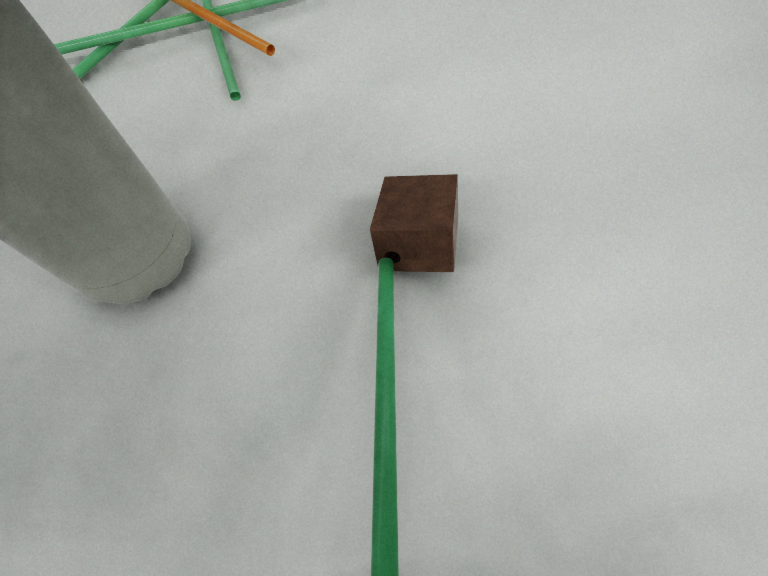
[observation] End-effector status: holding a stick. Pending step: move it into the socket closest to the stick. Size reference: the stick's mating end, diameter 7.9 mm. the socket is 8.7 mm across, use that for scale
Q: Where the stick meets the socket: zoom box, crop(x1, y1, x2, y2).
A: crop(350, 230, 450, 330)
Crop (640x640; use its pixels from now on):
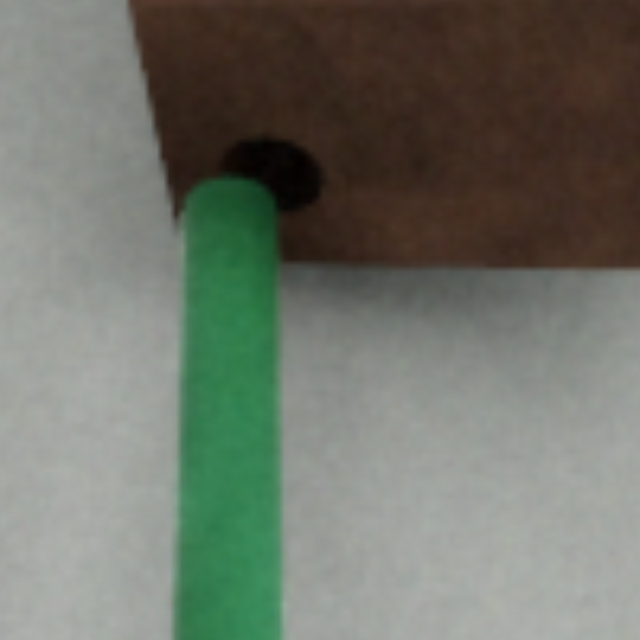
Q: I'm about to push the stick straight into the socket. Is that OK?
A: No. Tilt the stick's back end 8 degrees left and 8 degrees away from the camera, pivoting on its leading end. Shift the stick 2.6 mm right and 3.6 mm toward the camera. Then guide it straight in.
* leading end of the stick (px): [229, 214]
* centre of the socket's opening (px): [270, 176]
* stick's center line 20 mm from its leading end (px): [230, 377]
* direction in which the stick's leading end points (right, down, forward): [0.00, -0.67, 0.75]
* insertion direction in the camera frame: [0.16, -0.74, 0.65]
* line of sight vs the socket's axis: 45 degrees
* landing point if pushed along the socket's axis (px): [233, 199]
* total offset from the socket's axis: 4.4 mm
